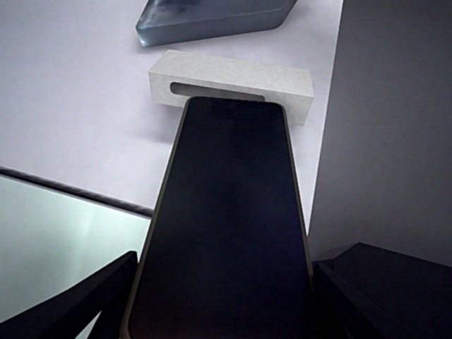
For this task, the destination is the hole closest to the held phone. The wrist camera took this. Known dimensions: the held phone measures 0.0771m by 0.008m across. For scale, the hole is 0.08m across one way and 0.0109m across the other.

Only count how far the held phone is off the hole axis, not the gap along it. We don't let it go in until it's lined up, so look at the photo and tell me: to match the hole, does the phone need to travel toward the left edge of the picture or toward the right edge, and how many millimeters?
Toward the left edge, 16.2 mm
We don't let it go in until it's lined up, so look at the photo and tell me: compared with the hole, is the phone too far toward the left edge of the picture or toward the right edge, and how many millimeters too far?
Toward the right edge, 16.2 mm
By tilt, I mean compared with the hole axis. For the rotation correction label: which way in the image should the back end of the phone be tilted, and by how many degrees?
Left, 7°
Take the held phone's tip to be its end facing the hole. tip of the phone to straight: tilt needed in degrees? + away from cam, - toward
+2°
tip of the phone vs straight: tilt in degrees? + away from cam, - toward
-2°
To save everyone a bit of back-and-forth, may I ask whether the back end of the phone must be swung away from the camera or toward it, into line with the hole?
Toward
